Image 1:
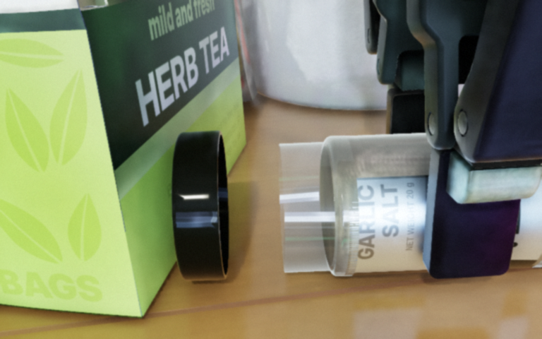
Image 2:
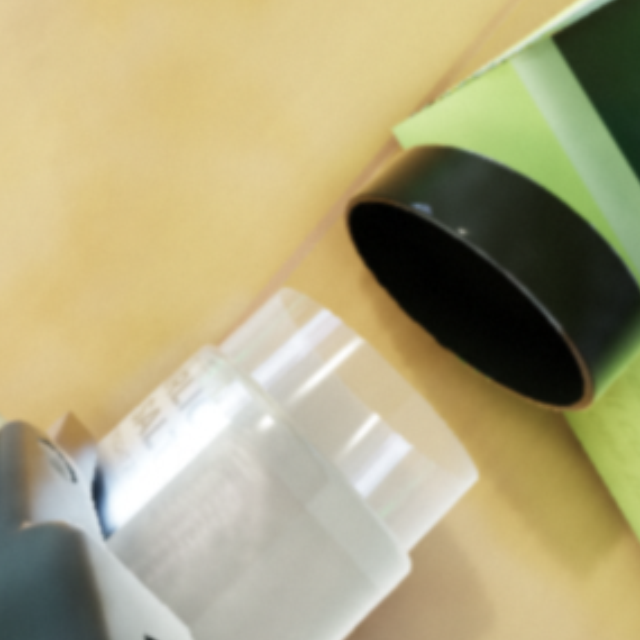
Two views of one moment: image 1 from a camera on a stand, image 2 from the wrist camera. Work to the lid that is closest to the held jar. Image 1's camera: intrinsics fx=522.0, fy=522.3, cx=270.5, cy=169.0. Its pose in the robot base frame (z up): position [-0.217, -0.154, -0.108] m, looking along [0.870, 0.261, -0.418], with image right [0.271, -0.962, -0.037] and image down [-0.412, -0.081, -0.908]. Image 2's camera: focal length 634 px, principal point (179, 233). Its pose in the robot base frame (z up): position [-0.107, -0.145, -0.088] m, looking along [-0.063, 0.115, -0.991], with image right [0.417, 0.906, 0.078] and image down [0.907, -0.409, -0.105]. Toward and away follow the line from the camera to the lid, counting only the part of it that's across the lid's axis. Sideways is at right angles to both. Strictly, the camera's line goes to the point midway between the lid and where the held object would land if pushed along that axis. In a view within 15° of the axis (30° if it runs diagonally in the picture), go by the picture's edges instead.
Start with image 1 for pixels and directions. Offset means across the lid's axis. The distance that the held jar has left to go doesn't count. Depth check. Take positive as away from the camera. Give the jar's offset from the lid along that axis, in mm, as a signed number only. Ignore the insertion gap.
+1.3
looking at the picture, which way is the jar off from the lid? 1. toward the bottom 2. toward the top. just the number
1
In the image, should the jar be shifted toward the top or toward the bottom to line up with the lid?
Toward the top
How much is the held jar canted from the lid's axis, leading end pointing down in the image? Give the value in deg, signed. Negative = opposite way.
0
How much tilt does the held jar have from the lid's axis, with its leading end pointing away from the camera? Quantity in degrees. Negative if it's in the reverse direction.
+1
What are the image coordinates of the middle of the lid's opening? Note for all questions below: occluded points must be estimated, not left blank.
(223, 204)
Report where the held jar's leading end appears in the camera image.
(281, 207)
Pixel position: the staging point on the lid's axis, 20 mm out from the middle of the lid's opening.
(289, 201)
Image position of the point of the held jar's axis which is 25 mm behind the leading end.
(362, 204)
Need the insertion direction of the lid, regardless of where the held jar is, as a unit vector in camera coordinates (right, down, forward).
[-1.00, 0.04, -0.02]
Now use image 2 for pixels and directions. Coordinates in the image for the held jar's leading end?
(368, 380)
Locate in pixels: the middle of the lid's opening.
(451, 302)
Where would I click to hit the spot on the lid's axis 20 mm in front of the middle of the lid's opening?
(361, 391)
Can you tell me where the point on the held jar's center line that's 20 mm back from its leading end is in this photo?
(277, 470)
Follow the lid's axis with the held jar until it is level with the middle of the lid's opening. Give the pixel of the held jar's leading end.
(446, 304)
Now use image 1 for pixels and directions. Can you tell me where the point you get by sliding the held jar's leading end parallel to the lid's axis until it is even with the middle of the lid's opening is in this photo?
(224, 209)
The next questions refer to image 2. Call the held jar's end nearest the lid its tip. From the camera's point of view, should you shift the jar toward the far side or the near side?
The near side
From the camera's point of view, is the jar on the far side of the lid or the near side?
The far side
